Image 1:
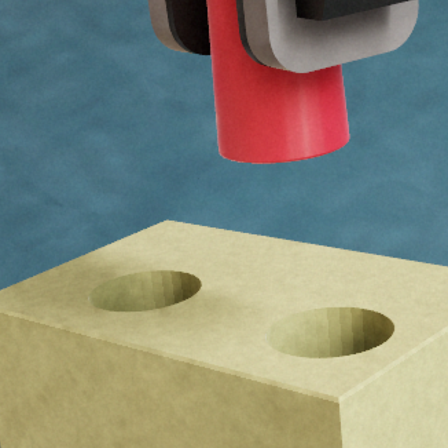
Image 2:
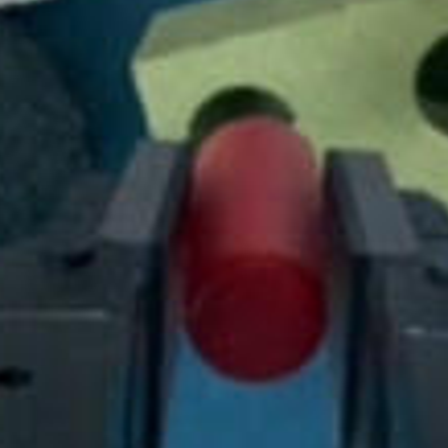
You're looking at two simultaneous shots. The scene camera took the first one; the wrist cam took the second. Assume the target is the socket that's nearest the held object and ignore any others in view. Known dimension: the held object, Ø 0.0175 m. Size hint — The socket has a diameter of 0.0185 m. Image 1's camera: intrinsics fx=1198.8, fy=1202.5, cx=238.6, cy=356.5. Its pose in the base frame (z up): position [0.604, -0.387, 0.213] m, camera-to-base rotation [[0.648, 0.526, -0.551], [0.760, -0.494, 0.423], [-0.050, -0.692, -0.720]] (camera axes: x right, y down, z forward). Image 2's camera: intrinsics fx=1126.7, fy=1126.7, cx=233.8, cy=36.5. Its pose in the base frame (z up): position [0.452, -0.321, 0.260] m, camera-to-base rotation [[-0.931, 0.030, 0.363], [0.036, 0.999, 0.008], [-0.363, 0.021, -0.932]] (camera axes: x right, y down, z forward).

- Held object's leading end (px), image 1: [284, 145]
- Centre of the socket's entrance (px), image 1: [329, 331]
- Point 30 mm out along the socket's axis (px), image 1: [313, 123]
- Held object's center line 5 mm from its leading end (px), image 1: [280, 108]
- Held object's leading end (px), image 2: [257, 178]
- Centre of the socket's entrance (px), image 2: [244, 141]
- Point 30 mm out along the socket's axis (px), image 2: [240, 208]
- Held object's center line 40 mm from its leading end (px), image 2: [255, 306]
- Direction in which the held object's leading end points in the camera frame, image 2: [0.02, -0.20, 0.98]
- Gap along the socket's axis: 27 mm
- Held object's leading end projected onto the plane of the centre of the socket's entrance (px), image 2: [258, 120]
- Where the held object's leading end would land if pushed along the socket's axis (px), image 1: [300, 334]
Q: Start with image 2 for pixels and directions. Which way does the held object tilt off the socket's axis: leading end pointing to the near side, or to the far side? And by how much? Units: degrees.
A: Far side, 0.5 degrees
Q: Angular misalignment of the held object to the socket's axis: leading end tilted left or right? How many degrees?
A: Left, 0.1 degrees
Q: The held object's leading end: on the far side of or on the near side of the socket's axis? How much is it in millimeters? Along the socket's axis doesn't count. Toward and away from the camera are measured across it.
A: Near side, 4 mm
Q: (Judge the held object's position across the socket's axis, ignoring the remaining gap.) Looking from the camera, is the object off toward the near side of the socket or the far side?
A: Near side
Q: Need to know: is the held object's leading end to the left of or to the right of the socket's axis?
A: Right
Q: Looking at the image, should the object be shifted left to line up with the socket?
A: Yes
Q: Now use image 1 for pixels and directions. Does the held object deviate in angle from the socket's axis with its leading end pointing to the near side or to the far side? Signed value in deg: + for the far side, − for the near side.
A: 0.2
